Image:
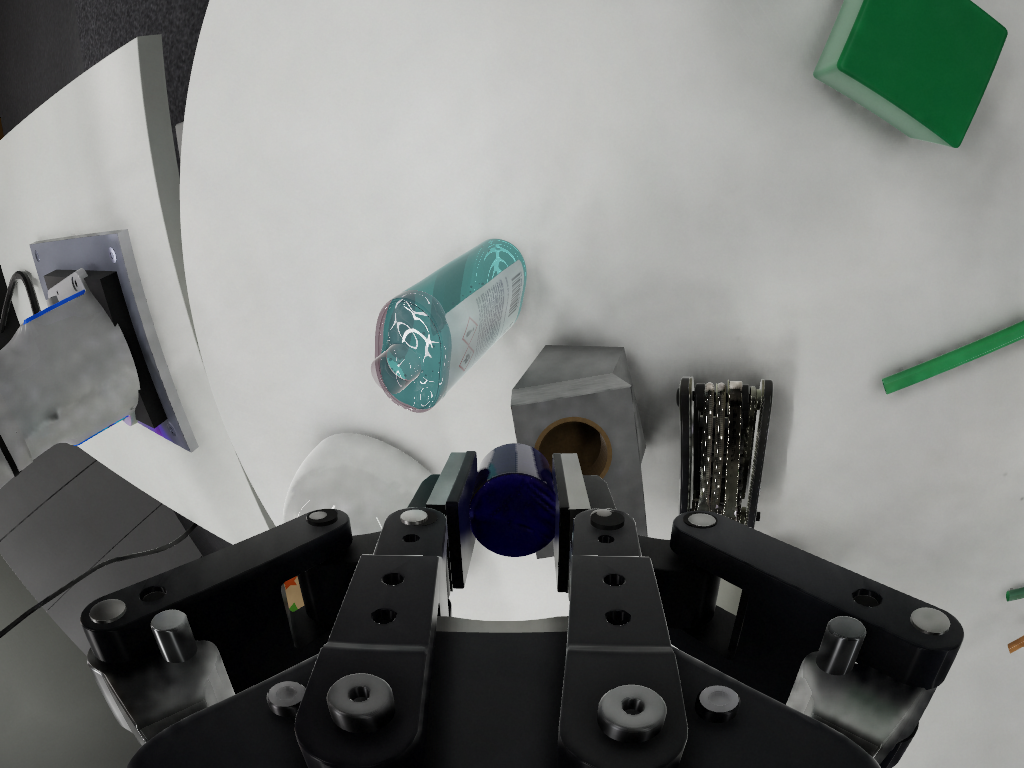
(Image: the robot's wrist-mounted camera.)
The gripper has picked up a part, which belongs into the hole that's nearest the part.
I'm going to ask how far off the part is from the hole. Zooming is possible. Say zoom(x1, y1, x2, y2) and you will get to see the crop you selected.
zoom(370, 330, 630, 590)
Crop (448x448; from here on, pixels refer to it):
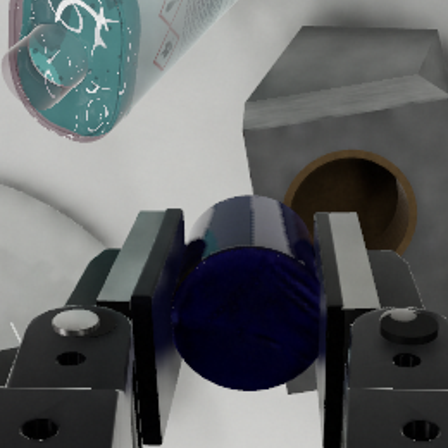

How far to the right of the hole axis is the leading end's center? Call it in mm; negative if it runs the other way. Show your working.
Leading end at (249, 256), hole at (349, 216)
Gap along the axis ≈ 41.6 mm
Pushed straight in, it lands at (251, 195)
Its miss has a component of 93.3 px left
Scale that way ≈ 4.63 px/mm
Offset = 93.3 / 4.63 = 20.2 mm
Answer: -20.2

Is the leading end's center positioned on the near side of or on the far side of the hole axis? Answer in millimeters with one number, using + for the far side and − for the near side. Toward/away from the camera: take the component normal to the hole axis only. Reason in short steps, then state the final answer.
Leading end at (249, 256), hole at (349, 216)
Gap along the axis ≈ 41.6 mm
Pushed straight in, it lands at (251, 195)
Its miss has a component of 38.5 px to the near side
Scale that way ≈ 4.45 px/mm
Offset = 38.5 / 4.45 = 8.7 mm
Answer: -8.7

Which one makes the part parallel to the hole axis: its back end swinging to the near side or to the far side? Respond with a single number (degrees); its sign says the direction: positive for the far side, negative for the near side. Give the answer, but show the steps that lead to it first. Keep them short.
If it were straight, the part would be seen about 18° from end-on
It's seen about 21° from end-on
Its back end leans 21 - 18 = 3° to the far side, so its leading end points to the near side
Answer: -3

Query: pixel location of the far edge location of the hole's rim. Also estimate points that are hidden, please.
(359, 272)

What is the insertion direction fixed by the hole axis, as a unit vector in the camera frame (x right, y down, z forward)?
[0.01, -0.13, 0.99]

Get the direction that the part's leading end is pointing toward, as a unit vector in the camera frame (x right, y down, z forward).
[0.01, -0.18, 0.98]

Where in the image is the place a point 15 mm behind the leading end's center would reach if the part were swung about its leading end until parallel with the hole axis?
(248, 286)
